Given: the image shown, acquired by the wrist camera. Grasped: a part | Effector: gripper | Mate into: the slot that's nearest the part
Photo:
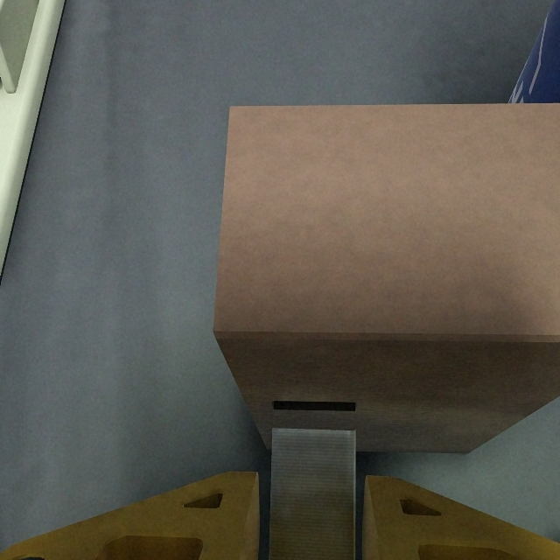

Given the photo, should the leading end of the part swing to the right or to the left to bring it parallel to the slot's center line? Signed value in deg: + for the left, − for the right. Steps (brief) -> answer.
Leading end at [314, 428]
10 mm back along its center line: [313, 494]
If it were straight, that would be at [313, 494]
The difference has a component of 0.5 px to the left
At about 6.47 px/mm, that's 0.5 / 6.47 = 0.1 mm
Its tail end leans asin(0.1 / 10) = 1° that way, so its leading end points to the right
Answer: +1
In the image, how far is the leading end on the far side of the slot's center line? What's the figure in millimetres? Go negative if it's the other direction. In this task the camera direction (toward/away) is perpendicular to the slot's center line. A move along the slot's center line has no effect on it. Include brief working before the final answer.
Leading end at [314, 428], slot at [314, 406]
Gap along the axis ≈ 3.5 mm
Pushed straight in, it lands at [314, 406]
Its miss has a component of 0.6 px further from the camera
Scale that way ≈ 1.31 px/mm
Offset = 0.6 / 1.31 = 0.5 mm
Answer: +0.5
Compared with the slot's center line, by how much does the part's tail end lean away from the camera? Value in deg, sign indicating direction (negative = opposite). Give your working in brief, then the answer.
Leading end at [314, 428]
10 mm back along its center line: [313, 494]
If it were straight, that would be at [313, 494]
The difference has a component of 1.1 px further from the camera
At about 0.53 px/mm, that's 1.1 / 0.53 = 2.1 mm
Its tail end leans asin(2.1 / 10) = 12° that way, so its leading end points nearer to the camera
Answer: +12
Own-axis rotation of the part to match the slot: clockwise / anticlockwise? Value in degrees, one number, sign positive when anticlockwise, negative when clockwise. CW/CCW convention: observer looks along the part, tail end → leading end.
-7
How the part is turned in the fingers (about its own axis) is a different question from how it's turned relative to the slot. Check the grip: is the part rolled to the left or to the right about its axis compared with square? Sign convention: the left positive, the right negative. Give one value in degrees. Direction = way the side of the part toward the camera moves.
+7
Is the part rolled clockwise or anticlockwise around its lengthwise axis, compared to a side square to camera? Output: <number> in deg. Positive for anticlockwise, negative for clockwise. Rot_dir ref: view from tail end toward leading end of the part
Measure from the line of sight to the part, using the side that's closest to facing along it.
+7
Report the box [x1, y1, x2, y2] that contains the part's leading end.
[271, 426, 355, 430]
